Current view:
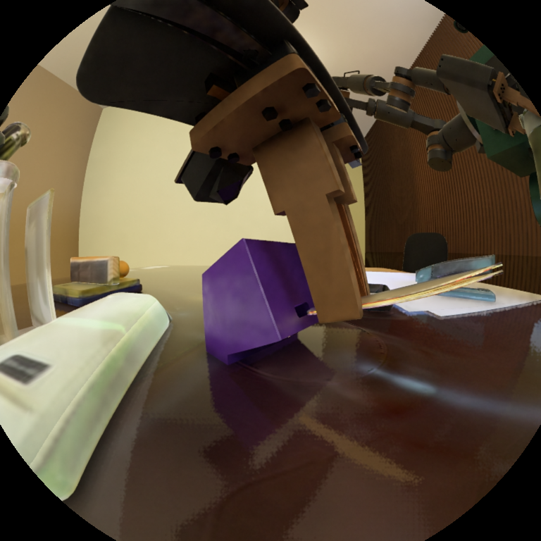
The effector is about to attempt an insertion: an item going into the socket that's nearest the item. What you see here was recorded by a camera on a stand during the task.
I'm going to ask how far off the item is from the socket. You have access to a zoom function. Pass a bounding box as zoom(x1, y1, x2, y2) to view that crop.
zoom(240, 230, 380, 370)
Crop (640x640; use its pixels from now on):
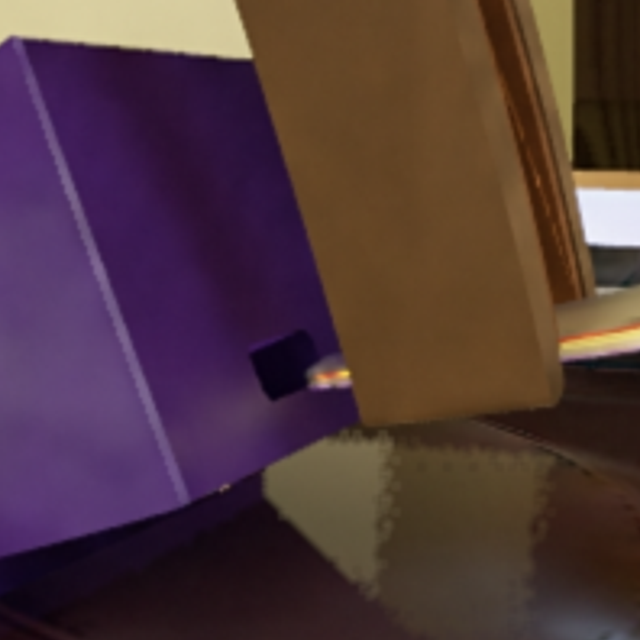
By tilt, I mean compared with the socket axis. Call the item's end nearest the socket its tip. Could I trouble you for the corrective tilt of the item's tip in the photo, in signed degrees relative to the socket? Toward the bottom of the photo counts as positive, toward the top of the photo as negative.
+12°
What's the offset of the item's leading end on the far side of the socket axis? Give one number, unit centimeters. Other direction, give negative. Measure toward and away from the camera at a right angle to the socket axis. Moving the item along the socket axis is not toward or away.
-0.03
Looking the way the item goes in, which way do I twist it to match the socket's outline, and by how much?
Clockwise, 9°
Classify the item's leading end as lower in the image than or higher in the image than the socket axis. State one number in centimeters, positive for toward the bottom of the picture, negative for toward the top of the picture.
+0.16
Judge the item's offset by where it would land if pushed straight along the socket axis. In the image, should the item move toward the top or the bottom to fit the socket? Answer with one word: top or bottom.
top
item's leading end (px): (319, 372)
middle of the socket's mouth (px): (288, 363)
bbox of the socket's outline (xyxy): [245, 327, 328, 403]
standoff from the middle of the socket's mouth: 0.28 cm
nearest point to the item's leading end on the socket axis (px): (314, 353)
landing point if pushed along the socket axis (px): (293, 382)
